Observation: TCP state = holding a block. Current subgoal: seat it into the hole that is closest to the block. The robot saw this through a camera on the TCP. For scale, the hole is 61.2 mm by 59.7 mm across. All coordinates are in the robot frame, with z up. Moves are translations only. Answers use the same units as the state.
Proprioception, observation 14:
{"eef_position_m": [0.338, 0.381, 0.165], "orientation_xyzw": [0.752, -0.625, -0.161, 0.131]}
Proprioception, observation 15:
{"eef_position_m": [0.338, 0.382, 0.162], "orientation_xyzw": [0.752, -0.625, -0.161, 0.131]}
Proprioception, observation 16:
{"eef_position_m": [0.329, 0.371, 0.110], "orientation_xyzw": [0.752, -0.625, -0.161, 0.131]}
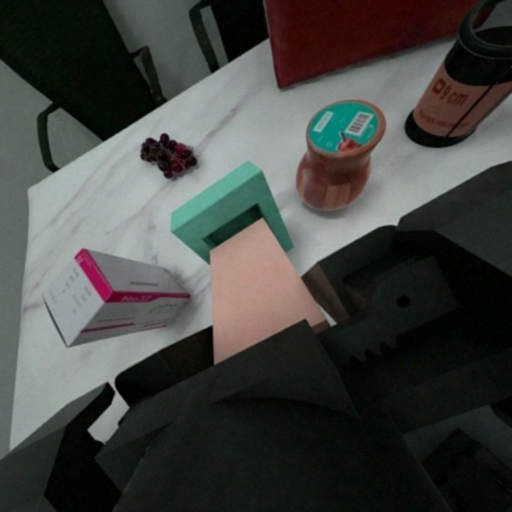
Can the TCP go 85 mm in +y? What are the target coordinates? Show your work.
Now at [0.329, 0.371, 0.110]
Move by [0.000, 0.085, 0.000]
x: 0.329 + 0.000 = 0.329
y: 0.371 + 0.085 = 0.456
z: 0.110 + 0.000 = 0.110
Answer: [0.329, 0.456, 0.110]
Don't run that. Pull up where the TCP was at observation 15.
[0.338, 0.382, 0.162]
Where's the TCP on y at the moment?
0.371
